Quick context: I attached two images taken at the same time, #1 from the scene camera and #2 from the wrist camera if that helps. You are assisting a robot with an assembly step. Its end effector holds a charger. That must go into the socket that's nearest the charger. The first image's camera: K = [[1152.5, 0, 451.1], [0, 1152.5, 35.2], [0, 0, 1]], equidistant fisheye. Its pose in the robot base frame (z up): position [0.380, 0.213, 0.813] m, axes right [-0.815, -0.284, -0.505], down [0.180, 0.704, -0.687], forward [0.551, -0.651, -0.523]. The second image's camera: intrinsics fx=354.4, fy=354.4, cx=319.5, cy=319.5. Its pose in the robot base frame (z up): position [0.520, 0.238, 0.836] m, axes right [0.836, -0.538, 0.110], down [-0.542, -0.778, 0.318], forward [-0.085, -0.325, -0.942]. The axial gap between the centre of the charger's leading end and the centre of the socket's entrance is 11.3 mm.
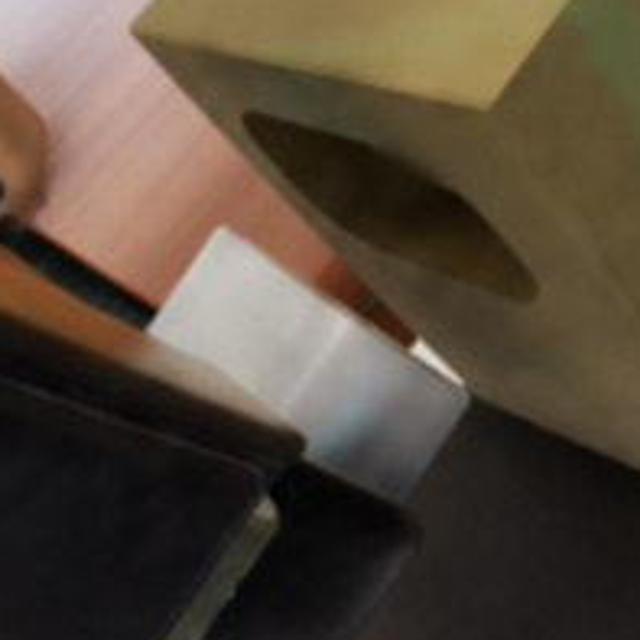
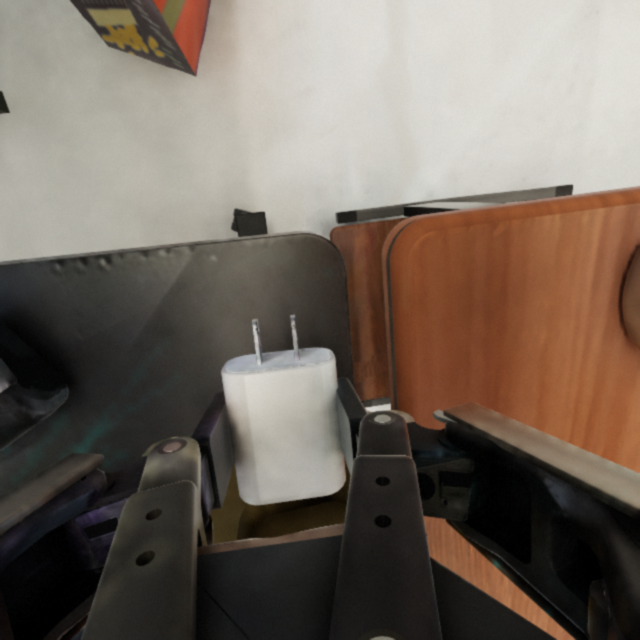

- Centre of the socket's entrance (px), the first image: (381, 206)
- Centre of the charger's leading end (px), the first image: (341, 305)
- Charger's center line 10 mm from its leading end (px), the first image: (293, 375)
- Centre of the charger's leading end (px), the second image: (293, 480)
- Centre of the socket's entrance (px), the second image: (295, 516)
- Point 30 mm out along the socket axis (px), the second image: (276, 451)
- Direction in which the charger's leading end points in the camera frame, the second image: [0.09, 0.98, 0.18]
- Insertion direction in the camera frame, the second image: [0.19, 0.92, 0.33]
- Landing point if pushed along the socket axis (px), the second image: (299, 503)
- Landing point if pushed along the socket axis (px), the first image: (397, 231)

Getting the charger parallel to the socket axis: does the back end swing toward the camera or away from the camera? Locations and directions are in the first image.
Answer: Toward

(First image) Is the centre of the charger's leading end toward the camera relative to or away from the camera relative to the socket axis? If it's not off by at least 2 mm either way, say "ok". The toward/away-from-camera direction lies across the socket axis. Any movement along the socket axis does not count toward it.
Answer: Away

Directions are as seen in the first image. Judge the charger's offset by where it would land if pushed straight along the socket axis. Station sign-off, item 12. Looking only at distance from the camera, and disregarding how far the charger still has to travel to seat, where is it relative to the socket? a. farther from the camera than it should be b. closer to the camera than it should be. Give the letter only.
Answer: a

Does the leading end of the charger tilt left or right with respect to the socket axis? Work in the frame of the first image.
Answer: Left
